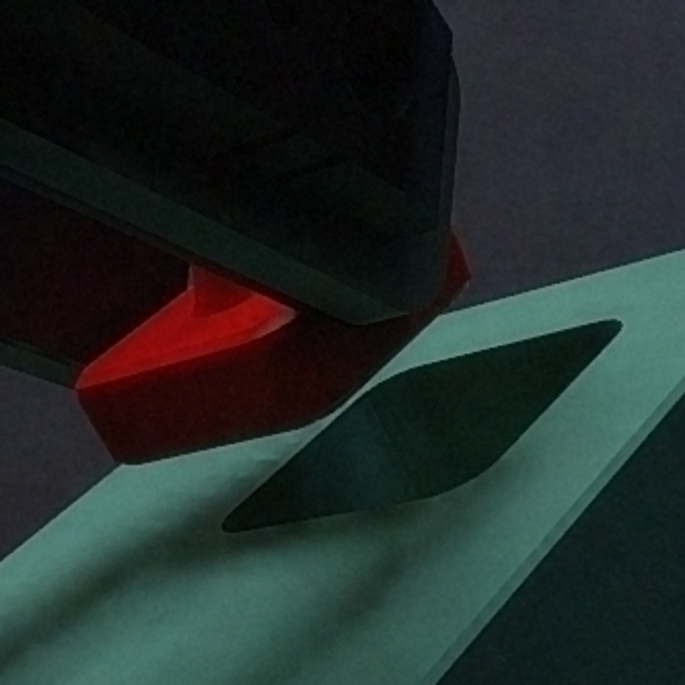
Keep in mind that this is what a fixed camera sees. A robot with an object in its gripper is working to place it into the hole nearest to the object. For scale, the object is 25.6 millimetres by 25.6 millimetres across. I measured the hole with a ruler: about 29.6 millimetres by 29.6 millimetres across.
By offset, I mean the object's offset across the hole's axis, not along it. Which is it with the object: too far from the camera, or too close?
Too close to the camera, 1.3 mm.
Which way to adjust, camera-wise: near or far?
Far.
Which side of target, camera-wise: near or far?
Near.
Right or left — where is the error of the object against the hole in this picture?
Left
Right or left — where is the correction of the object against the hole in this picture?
Right
